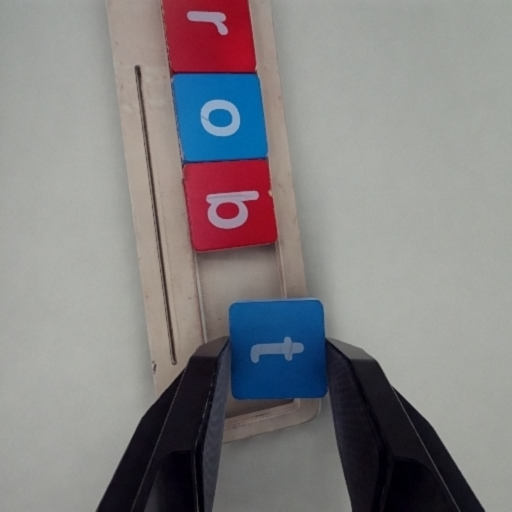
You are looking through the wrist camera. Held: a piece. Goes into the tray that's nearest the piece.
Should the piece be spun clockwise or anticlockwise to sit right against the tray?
anticlockwise
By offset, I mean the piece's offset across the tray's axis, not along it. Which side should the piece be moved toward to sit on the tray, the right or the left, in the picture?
left
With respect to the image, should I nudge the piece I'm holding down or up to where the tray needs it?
up
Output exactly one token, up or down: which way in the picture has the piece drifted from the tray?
down
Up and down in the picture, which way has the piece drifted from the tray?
Down
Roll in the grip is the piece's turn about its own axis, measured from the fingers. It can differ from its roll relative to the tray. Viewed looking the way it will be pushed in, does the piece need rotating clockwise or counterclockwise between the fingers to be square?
clockwise
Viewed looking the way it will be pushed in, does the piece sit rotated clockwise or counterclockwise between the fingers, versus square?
counterclockwise
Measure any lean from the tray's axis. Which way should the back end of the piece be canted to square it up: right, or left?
It should be canted right.
